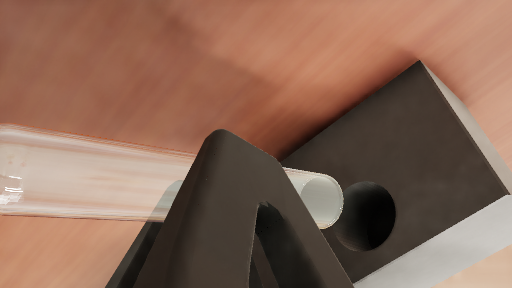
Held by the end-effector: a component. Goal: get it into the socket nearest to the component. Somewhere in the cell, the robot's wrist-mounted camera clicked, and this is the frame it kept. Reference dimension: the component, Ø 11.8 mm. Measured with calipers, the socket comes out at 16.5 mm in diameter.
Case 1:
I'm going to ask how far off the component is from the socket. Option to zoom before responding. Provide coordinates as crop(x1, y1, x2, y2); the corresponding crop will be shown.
crop(280, 110, 450, 280)
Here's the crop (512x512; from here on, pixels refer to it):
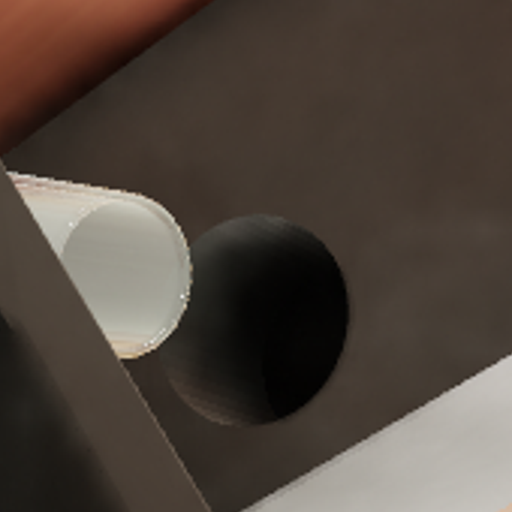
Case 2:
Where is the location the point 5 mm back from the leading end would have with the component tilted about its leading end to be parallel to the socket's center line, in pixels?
[81, 259]
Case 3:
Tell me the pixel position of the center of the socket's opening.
[248, 318]
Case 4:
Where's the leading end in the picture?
[120, 275]
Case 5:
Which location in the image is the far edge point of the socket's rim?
[164, 284]
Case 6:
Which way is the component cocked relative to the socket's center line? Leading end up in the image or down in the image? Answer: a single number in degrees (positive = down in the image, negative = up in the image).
-9
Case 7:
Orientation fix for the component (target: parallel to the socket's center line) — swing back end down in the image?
no
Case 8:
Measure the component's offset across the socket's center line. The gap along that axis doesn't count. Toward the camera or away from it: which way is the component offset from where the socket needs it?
Away
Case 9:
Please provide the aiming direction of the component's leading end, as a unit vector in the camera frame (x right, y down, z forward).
[0.64, 0.14, 0.75]
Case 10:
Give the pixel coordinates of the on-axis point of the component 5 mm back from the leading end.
[80, 271]
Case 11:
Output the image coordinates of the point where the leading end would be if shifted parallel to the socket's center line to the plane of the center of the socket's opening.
[226, 317]
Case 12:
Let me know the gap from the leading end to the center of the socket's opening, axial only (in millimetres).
15.4
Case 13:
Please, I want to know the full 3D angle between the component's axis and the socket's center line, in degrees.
9
